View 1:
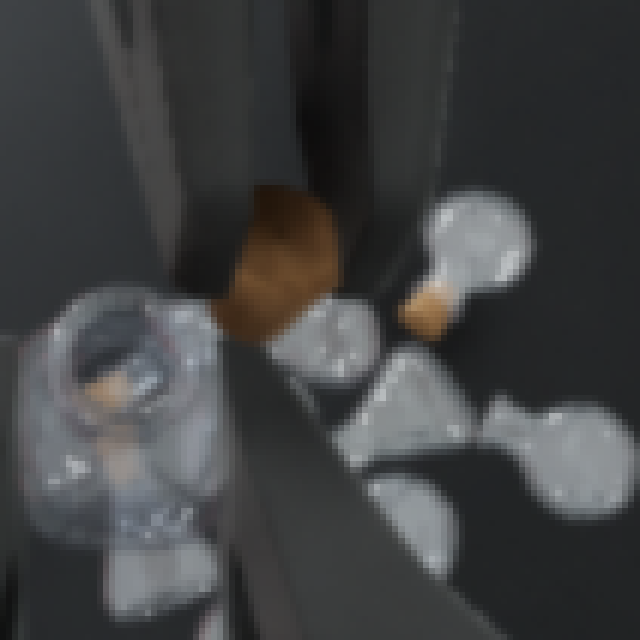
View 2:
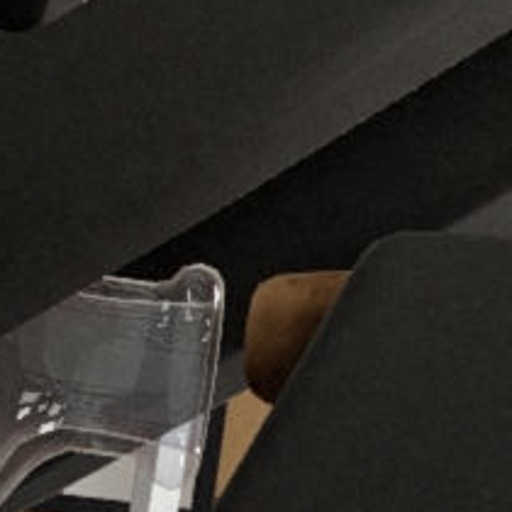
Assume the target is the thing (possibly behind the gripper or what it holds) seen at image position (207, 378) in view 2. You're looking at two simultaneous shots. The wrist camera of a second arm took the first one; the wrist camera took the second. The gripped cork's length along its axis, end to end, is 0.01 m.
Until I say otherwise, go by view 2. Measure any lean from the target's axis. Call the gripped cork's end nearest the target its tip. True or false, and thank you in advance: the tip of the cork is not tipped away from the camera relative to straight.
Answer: False
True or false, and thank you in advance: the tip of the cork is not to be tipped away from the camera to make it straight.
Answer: True
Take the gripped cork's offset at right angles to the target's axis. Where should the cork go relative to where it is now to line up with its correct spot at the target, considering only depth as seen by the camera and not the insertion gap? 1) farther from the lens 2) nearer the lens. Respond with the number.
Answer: 1
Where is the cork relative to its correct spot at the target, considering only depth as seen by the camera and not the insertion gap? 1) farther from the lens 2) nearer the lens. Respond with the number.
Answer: 2
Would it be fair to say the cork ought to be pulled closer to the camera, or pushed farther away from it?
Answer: pushed
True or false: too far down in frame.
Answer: False
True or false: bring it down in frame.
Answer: True
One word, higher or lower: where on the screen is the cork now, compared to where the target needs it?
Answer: higher
